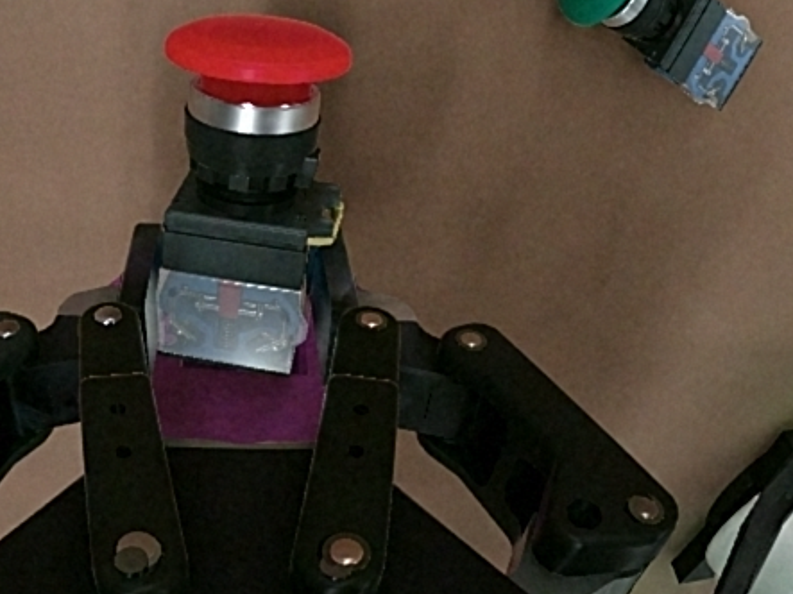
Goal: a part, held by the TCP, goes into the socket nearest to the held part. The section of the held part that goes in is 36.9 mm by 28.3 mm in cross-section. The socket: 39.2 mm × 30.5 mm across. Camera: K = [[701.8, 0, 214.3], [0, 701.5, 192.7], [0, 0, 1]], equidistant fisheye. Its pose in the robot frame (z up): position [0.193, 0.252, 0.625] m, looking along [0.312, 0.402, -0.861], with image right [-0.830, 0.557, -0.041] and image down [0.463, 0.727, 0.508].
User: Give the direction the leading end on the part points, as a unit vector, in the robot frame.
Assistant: [0.60, 0.80, 0.08]
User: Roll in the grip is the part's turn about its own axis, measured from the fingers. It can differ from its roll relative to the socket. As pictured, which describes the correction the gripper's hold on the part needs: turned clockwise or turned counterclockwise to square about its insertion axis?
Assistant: It needs to be turned counterclockwise.
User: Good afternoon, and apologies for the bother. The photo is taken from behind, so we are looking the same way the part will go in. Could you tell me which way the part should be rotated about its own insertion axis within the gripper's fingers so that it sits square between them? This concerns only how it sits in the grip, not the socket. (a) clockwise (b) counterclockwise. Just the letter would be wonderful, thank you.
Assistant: b
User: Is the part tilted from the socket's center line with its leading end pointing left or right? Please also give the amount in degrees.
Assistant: 1° right
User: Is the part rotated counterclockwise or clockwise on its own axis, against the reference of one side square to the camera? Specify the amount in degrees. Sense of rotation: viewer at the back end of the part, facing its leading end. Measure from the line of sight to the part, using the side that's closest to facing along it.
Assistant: 7° clockwise
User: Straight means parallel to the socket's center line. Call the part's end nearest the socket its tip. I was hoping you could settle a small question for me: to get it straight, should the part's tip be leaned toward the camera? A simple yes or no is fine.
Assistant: No
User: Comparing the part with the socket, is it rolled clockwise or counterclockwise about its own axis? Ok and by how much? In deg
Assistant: 10° clockwise
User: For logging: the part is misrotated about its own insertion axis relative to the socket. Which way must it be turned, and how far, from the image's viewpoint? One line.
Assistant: counterclockwise 10 degrees
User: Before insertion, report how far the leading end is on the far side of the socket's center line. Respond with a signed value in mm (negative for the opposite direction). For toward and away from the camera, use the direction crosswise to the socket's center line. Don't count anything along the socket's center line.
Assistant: -33
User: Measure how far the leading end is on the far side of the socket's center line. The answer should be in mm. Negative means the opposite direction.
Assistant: -33
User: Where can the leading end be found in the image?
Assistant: [233, 336]
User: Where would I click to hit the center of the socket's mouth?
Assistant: [244, 338]
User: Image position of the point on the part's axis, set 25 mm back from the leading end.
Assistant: [240, 253]
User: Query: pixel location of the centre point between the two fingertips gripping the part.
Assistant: [234, 253]
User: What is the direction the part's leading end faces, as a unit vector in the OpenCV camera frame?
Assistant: [-0.06, 0.89, 0.44]
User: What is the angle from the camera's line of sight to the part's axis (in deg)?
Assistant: 52
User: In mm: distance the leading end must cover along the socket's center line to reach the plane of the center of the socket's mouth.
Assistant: 30 mm
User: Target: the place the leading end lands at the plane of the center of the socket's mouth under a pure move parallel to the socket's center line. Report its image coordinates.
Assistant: [224, 413]
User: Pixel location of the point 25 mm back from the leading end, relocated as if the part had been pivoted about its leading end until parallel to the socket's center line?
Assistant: [241, 258]
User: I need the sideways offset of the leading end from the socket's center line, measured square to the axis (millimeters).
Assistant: 33
